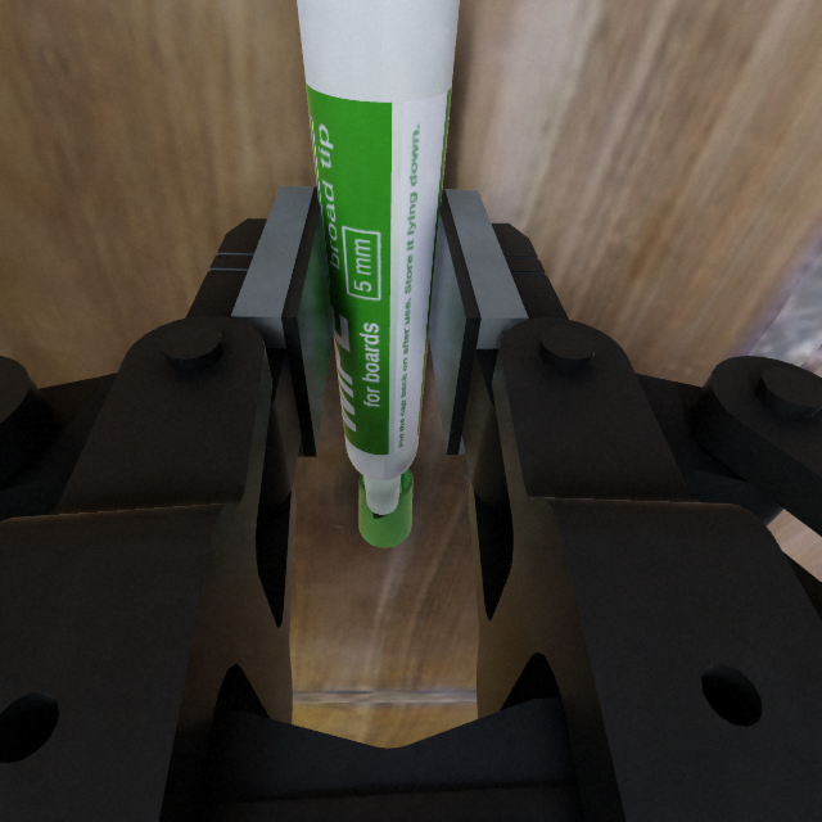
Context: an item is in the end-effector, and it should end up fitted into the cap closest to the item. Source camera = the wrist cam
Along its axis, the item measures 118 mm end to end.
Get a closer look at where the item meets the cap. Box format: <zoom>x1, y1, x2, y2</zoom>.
<zoom>250, 370, 510, 630</zoom>
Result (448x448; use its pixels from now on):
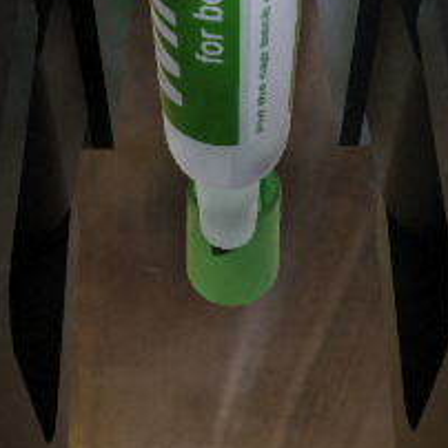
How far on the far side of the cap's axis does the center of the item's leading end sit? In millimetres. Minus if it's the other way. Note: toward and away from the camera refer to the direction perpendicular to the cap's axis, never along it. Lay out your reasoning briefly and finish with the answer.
Leading end at (222, 252), cap at (234, 186)
Gap along the axis ≈ 2.0 mm
Pushed straight in, it lands at (222, 259)
Its miss has a component of 73.4 px to the near side
Scale that way ≈ 5.04 px/mm
Offset = 73.4 / 5.04 = 14.6 mm
So: -14.6
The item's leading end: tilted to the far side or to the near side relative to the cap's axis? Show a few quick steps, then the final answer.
Leading end at (222, 252)
30 mm back along its center line: (220, 128)
If it were straight, that would be at (222, 119)
The difference has a component of 7.9 px to the near side
At about 5.66 px/mm, that's 7.9 / 5.66 = 1.4 mm
Its back end leans asin(1.4 / 30) = 3° that way, so its leading end points to the far side
So: Far side
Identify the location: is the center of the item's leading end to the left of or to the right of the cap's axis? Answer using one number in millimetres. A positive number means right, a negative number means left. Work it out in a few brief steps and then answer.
Leading end at (222, 252), cap at (234, 186)
Gap along the axis ≈ 2.0 mm
Pushed straight in, it lands at (222, 259)
Its miss has a component of 10.9 px left
Scale that way ≈ 6.19 px/mm
Offset = 10.9 / 6.19 = 1.8 mm
So: -1.8
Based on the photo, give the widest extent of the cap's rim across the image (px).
80 px
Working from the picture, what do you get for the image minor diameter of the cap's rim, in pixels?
63 px
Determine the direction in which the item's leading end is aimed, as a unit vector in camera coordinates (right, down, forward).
[-0.04, 0.69, 0.72]
